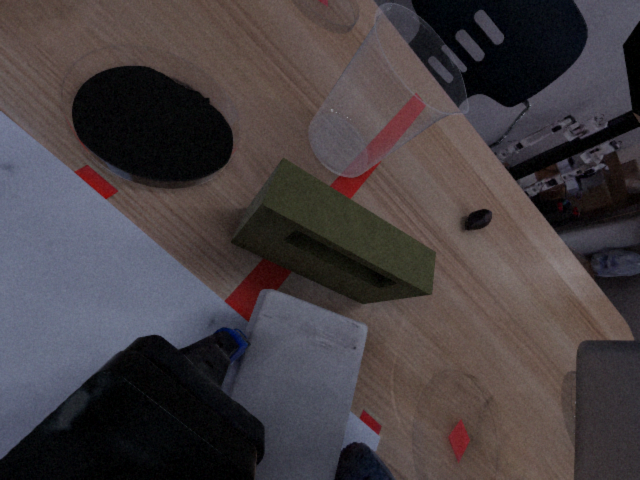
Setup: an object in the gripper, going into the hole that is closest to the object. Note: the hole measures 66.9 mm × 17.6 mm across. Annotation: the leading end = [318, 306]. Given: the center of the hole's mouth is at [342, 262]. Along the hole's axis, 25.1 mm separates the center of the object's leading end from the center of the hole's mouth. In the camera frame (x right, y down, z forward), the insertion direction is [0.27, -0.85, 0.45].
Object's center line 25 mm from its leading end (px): [303, 355]
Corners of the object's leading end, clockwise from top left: [262, 287], [269, 286], [370, 324], [357, 323]
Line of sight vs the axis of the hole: 67 degrees
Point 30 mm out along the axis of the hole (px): [328, 316]
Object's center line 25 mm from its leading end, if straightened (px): [304, 355]
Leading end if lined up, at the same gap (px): [330, 306]
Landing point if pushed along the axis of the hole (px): [330, 264]

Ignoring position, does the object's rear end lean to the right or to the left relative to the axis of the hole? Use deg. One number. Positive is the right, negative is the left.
-1

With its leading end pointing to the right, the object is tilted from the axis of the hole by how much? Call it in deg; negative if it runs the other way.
1

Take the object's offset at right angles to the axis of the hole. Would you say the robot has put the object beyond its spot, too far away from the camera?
Yes

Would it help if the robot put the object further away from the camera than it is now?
No

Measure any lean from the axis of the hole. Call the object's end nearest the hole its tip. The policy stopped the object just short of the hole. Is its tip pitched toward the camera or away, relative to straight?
Its tip is pitched toward the camera.

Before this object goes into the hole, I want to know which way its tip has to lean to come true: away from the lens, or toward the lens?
Away from the lens
